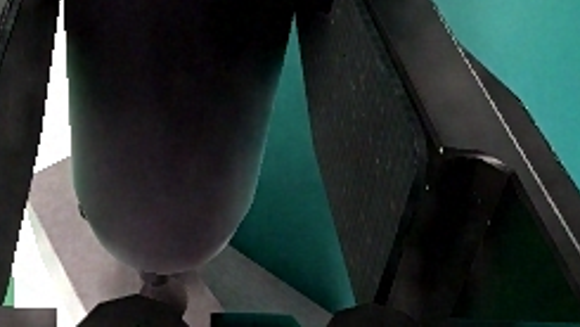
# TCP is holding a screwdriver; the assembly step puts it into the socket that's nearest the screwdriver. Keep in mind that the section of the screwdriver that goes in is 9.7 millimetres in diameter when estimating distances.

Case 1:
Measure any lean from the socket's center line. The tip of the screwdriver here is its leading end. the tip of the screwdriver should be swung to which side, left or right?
right

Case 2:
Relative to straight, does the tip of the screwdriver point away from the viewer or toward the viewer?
away

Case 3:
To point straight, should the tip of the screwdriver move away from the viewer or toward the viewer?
toward

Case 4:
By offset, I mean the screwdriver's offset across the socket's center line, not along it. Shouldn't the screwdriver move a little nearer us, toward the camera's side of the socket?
Yes

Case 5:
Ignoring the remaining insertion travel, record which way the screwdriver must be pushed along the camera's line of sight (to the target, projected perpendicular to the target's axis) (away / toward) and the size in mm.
Toward, 6.7 mm

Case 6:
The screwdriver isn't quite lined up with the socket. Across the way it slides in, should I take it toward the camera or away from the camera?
toward
